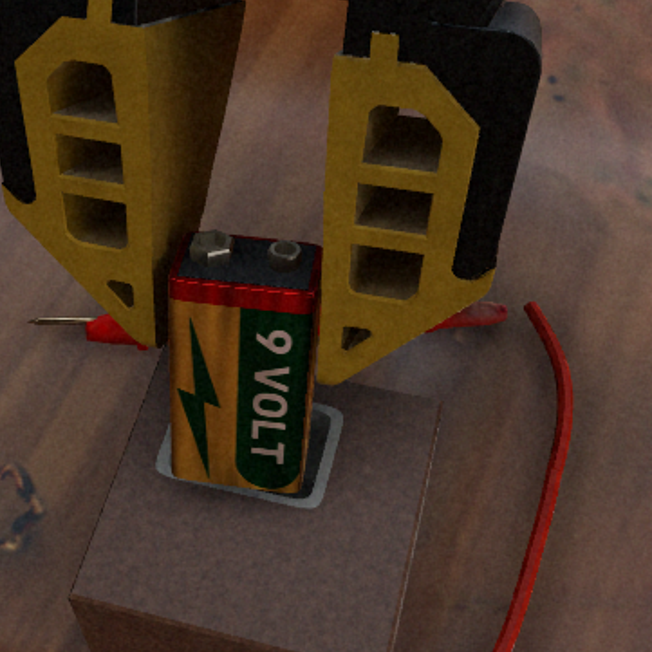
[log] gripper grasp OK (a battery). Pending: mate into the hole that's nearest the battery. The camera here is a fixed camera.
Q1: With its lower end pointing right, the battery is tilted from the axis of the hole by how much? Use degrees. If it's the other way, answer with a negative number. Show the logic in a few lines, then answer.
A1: Lower end at [240, 459]
30 mm back along its center line: [245, 334]
If it were straight, that would be at [233, 371]
The difference has a component of 14.9 px right
At about 5.88 px/mm, that's 14.9 / 5.88 = 2.5 mm
Its back end leans asin(2.5 / 30) = 5° that way, so its lower end points left
So: -5
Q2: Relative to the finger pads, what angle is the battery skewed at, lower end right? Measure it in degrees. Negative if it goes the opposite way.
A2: 0
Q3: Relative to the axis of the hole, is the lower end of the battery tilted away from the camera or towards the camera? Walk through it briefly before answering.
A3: If it were straight, the battery would be seen about 30° from end-on
It's seen about 46° from end-on
Its back end leans 46 - 30 = 16° away from the camera, so its lower end points towards the camera
So: towards
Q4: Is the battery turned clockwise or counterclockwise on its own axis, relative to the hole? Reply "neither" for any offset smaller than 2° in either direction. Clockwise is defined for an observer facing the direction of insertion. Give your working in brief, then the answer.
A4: Across its lower end, its midline runs from [177, 451] to [305, 467]
Matched to the hole, that would run from [179, 446] to [303, 473]
So it's rolled about 7° counterclockwise
So: counterclockwise
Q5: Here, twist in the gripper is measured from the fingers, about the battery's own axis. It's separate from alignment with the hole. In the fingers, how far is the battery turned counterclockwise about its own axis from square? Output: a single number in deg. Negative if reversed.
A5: +7
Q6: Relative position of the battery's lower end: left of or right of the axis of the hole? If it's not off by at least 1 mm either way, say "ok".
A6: left
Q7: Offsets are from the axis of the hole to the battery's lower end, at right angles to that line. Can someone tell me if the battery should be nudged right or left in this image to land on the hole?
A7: It should be nudged right.
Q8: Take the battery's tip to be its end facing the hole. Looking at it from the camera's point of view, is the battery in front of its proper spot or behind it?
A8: front
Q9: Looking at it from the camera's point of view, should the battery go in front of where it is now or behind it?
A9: behind
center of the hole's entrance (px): [250, 441]
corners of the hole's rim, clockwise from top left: [194, 384], [334, 413], [309, 502], [164, 469]
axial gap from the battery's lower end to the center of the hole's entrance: 3.3 mm
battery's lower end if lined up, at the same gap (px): [249, 432]
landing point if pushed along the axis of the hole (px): [241, 467]
